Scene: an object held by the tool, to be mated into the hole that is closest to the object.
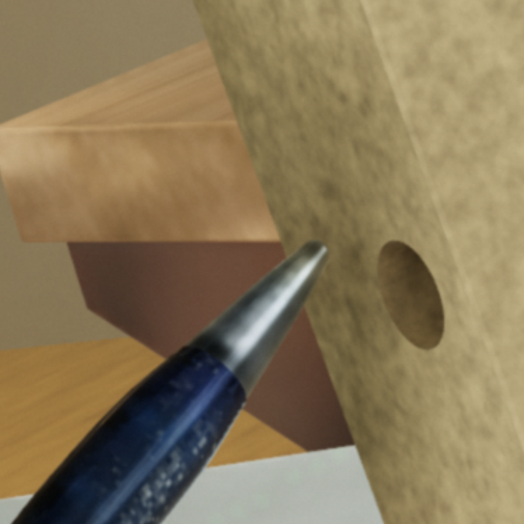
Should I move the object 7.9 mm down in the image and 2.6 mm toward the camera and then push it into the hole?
Not yet. Swing the object's back end 25° up in the image, pivoting on its leading end. Then make that move, and guide it straight in.
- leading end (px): [321, 246]
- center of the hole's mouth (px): [410, 295]
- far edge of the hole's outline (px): [385, 305]
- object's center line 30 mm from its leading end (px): [145, 454]
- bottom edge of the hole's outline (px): [432, 349]
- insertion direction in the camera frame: [0.82, -0.34, 0.46]
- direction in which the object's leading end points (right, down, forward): [0.58, -0.71, 0.40]
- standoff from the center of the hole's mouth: 6.1 mm
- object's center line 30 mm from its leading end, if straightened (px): [72, 345]
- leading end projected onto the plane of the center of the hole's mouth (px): [370, 227]
